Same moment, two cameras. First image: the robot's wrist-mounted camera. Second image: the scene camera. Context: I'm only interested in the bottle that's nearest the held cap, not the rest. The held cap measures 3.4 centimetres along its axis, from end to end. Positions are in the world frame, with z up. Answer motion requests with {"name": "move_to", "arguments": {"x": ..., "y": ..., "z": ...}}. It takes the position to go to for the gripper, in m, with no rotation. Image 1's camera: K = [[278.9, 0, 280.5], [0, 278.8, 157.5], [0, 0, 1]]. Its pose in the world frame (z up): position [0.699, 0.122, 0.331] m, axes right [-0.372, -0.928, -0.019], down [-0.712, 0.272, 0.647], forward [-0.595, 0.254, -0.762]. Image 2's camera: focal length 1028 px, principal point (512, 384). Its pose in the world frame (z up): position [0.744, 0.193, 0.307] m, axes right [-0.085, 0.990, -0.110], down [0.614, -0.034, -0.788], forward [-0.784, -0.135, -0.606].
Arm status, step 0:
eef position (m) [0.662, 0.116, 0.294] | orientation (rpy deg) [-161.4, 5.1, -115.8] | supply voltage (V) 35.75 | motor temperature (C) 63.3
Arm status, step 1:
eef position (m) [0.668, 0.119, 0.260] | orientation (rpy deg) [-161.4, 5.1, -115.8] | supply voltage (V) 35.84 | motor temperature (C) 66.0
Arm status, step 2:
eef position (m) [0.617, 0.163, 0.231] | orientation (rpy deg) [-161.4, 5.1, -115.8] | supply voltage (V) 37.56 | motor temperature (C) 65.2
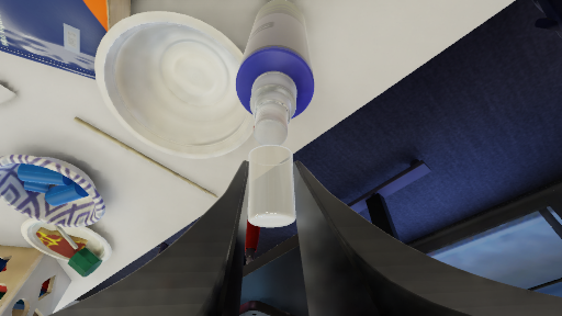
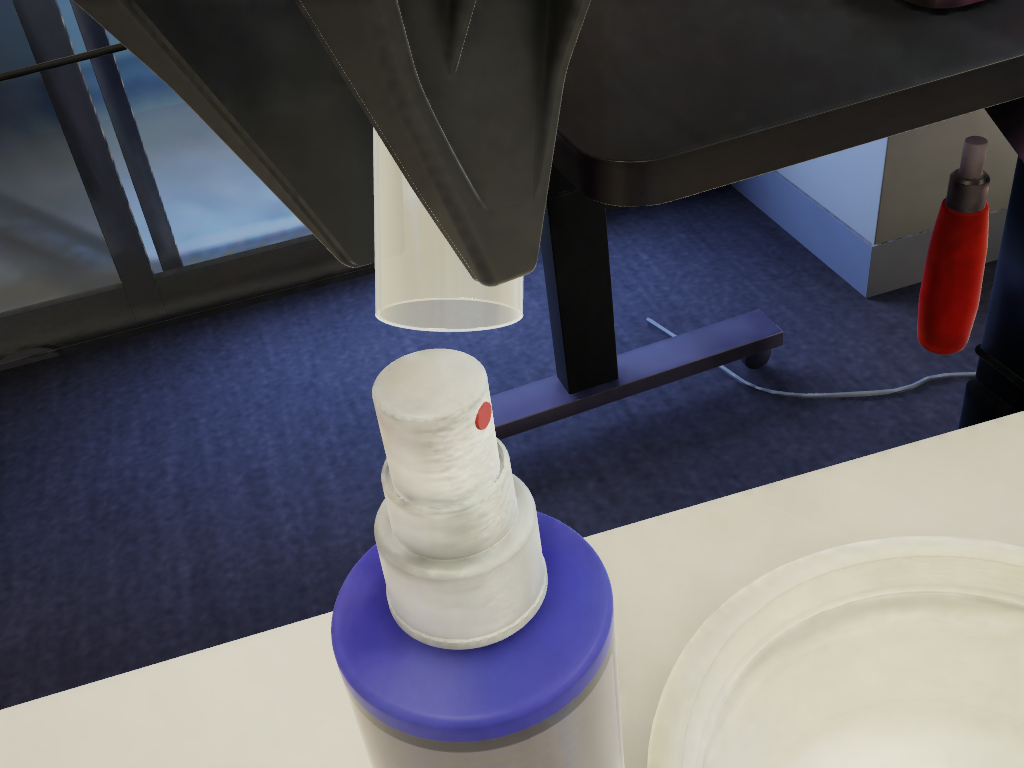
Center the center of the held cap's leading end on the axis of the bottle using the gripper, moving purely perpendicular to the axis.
{"name": "move_to", "arguments": {"x": 0.625, "y": 0.160, "z": 0.231}}

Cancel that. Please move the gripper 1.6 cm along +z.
{"name": "move_to", "arguments": {"x": 0.617, "y": 0.163, "z": 0.247}}

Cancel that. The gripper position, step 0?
[0.662, 0.116, 0.294]

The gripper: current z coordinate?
0.231 m
